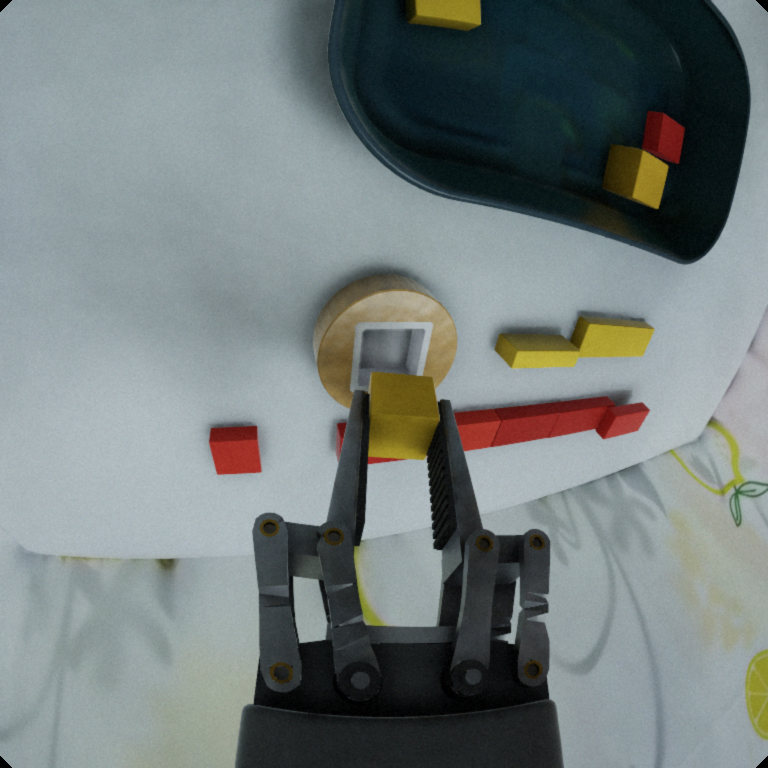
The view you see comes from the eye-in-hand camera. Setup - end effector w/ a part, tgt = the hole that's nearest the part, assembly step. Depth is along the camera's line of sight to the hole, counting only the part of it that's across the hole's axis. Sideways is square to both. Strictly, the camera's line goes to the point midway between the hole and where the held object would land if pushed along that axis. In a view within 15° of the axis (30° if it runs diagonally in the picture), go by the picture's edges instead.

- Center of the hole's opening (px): (390, 358)
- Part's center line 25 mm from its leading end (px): (400, 436)
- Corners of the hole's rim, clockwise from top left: (362, 329), (425, 328), (414, 382), (357, 386)
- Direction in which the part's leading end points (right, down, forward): [-0.01, -0.68, 0.73]
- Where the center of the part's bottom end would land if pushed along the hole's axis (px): (388, 375)
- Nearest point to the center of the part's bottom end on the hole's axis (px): (400, 377)
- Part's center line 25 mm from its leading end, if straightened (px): (414, 430)
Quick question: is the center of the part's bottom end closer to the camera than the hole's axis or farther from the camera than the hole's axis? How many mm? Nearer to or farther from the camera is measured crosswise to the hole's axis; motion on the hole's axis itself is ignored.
Farther, 10 mm
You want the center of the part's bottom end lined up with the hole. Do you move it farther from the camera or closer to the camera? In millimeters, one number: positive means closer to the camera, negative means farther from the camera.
10
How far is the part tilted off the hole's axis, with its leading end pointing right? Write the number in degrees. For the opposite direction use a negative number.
16
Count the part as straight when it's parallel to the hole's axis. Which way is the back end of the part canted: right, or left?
It's canted left.
